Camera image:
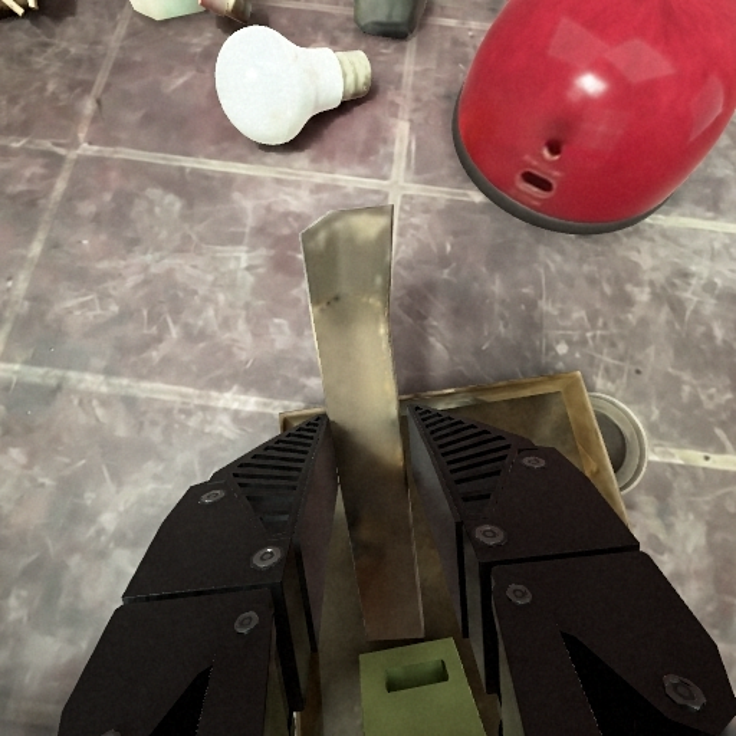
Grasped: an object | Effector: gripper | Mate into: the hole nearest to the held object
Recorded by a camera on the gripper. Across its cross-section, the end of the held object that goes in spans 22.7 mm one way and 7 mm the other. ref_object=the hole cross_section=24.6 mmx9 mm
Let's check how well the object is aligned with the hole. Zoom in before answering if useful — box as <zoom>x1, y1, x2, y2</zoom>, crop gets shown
<zoom>190, 376, 550, 736</zoom>
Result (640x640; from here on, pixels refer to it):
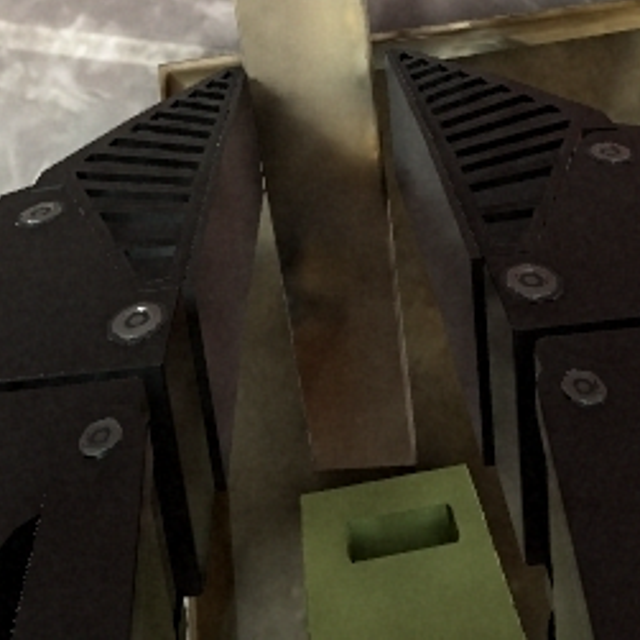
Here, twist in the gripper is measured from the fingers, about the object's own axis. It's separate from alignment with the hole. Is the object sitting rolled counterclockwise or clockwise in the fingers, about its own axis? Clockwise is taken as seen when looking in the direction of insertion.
clockwise
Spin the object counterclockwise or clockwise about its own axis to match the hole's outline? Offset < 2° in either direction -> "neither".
counterclockwise
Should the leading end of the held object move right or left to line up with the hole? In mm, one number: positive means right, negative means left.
5.5
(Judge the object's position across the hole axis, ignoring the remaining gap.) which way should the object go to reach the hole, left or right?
right
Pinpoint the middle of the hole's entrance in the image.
[401, 531]
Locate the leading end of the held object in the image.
[365, 457]
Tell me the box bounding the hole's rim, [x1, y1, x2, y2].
[343, 501, 461, 563]
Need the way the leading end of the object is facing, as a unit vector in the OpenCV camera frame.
[0.13, 0.98, 0.18]
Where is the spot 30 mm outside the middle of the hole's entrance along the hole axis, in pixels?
[385, 414]
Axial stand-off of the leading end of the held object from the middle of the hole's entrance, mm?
19.6 mm
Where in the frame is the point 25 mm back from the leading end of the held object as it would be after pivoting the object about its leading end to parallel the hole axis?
[351, 355]
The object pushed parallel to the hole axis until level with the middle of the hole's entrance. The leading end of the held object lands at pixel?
[376, 532]
